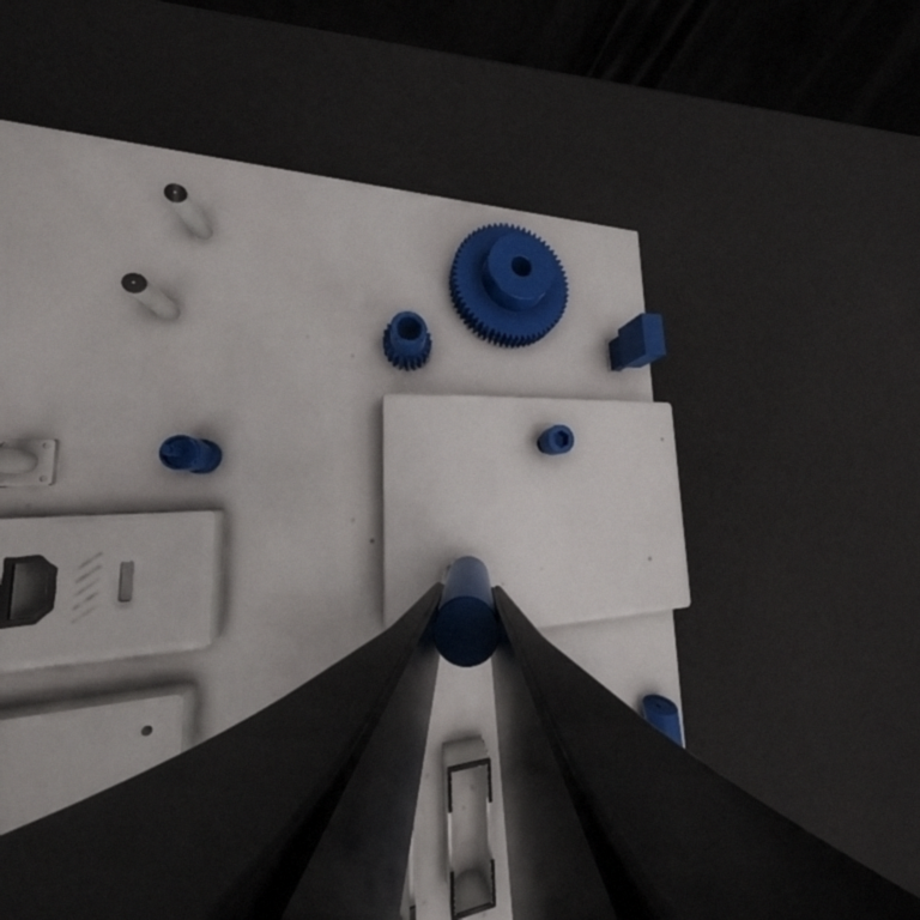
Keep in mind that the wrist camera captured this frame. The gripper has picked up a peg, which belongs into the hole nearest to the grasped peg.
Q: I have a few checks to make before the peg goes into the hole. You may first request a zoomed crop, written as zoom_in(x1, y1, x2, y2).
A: zoom_in(400, 460, 610, 670)
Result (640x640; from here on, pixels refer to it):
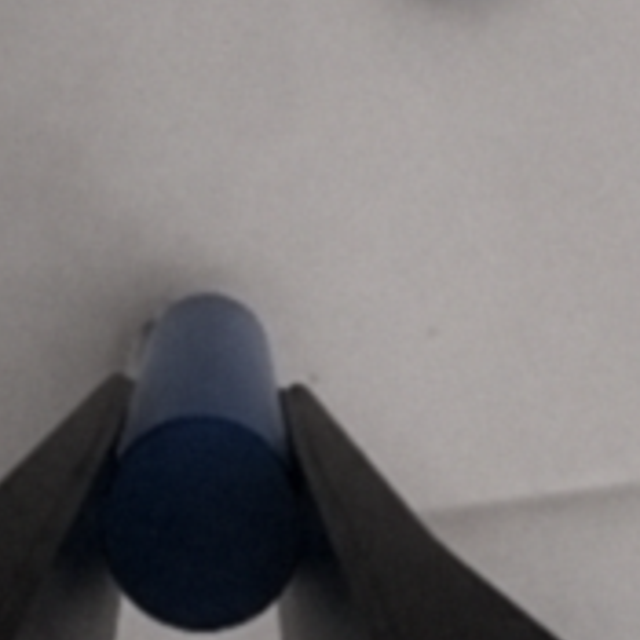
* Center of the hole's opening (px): [186, 366]
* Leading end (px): [208, 356]
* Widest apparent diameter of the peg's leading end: 128 px
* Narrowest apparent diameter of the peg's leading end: 123 px
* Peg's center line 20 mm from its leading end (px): [206, 404]
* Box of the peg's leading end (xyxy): [146, 292, 270, 420]
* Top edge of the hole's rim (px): [186, 304]
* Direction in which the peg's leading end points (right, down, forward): [0.04, 0.11, 0.99]
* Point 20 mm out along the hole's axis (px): [222, 412]
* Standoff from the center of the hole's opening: 11.9 mm
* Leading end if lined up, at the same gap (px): [206, 392]
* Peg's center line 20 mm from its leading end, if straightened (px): [252, 405]
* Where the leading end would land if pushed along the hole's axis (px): [188, 333]
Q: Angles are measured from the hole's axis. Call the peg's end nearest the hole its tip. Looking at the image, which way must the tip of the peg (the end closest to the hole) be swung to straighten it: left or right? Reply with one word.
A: left
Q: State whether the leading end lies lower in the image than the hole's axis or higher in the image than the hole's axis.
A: Higher
